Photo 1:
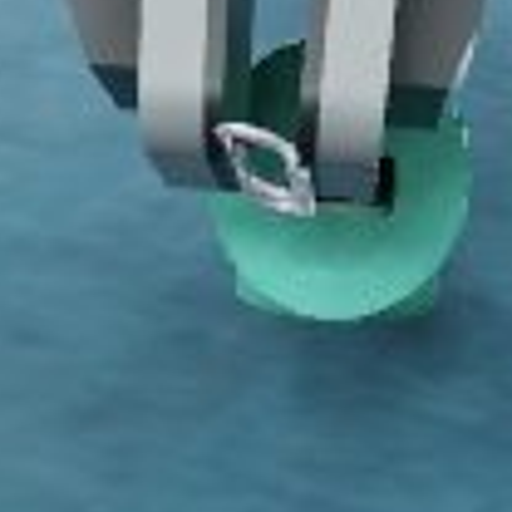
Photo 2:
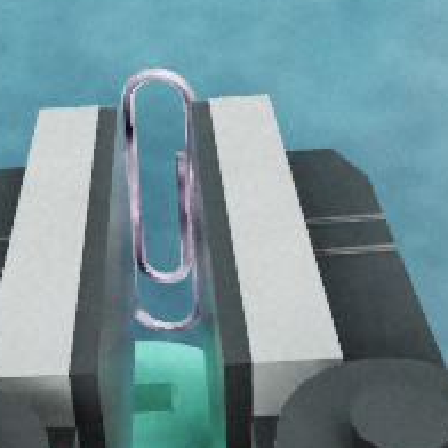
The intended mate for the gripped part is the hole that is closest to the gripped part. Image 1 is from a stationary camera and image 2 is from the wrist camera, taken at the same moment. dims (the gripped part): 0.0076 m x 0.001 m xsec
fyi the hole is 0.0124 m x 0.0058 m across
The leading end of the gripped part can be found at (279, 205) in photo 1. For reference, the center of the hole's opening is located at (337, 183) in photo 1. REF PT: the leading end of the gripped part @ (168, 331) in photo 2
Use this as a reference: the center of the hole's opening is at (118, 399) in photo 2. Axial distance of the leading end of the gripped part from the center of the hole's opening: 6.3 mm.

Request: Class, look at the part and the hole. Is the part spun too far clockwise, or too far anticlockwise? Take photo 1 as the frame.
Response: clockwise
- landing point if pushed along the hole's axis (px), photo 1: (283, 201)
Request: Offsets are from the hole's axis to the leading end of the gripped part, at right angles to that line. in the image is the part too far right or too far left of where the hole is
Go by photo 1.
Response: too far left
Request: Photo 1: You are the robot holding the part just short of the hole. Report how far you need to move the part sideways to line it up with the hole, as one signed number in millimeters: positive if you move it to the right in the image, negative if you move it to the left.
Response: +5.6 mm
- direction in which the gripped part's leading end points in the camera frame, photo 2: [0.06, 0.83, 0.56]
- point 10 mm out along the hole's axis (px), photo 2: (110, 310)
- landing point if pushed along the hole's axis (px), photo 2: (172, 386)
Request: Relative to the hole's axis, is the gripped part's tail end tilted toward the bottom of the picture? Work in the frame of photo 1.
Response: no
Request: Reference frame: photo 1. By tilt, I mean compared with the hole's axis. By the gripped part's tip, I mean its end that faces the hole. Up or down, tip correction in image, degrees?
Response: Up 13°
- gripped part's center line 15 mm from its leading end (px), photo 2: (159, 206)
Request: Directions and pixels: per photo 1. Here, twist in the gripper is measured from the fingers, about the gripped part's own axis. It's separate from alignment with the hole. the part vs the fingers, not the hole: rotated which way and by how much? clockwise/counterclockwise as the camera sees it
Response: clockwise, 12°
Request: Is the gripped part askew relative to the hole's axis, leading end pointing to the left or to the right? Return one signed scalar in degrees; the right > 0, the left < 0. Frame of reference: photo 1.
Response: 0
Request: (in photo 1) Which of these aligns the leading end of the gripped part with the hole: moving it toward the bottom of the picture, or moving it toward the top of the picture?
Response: up
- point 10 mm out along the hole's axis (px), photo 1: (334, 188)
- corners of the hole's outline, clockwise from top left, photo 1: (279, 148), (399, 155), (394, 217), (276, 210)
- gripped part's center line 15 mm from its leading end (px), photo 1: (270, 173)
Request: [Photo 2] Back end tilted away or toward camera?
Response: toward
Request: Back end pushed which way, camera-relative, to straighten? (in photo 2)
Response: Away from the camera.
